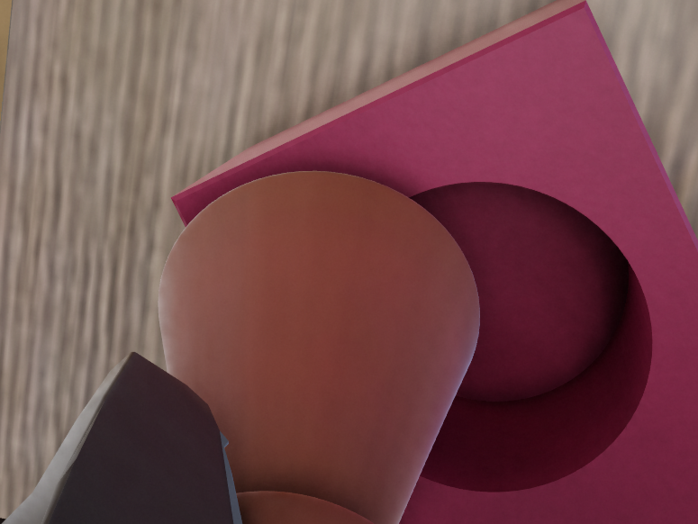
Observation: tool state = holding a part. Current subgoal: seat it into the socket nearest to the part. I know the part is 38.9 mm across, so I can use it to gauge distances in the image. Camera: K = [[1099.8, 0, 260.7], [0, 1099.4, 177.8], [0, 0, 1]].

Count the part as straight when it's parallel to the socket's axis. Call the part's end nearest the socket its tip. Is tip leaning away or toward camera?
toward
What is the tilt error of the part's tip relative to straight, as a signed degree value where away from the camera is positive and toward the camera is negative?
-12°
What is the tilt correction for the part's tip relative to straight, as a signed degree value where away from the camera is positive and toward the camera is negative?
+12°
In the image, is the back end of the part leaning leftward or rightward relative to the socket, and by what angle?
Rightward, 11°
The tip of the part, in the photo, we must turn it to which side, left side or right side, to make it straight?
right
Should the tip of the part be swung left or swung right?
It should be swung right.
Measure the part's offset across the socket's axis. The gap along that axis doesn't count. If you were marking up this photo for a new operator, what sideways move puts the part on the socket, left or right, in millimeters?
Right, 20.2 mm
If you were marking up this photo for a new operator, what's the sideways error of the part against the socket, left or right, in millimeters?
Left, 20.2 mm
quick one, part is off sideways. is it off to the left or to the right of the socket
to the left
